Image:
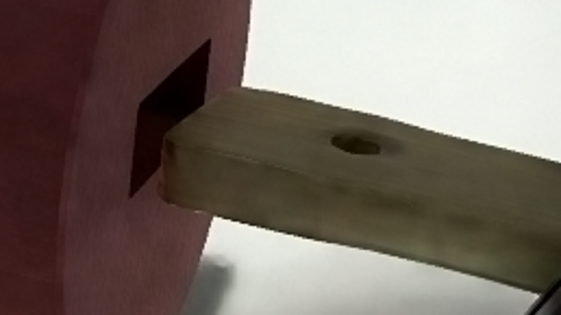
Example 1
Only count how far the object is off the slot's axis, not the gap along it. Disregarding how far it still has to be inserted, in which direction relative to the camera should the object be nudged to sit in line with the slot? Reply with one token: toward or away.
toward

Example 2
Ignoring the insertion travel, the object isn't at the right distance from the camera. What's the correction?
Bring it closer to the camera.

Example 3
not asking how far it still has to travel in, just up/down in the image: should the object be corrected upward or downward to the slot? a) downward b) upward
b

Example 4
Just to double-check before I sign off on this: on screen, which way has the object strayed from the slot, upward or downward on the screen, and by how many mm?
Downward, 2.3 mm

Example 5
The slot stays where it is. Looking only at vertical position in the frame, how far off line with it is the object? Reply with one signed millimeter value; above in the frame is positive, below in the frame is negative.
-2.3 mm

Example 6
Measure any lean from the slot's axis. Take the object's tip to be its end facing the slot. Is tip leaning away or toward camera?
away

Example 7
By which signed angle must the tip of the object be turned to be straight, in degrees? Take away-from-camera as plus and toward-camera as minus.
-5°

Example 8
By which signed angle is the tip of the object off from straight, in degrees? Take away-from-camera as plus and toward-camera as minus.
+5°
